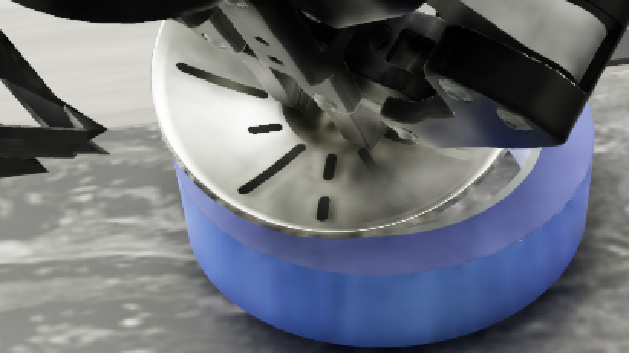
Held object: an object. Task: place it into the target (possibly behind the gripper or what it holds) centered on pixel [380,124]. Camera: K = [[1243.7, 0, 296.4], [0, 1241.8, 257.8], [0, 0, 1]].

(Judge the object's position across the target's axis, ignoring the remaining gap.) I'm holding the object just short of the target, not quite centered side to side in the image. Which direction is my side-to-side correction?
Rightward.
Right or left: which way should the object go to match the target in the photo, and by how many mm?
Right, 9.1 mm
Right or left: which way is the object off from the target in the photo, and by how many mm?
Left, 9.1 mm
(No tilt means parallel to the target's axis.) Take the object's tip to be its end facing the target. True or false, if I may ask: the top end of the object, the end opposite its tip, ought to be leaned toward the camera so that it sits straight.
False
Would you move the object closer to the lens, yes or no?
No
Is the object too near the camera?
Yes
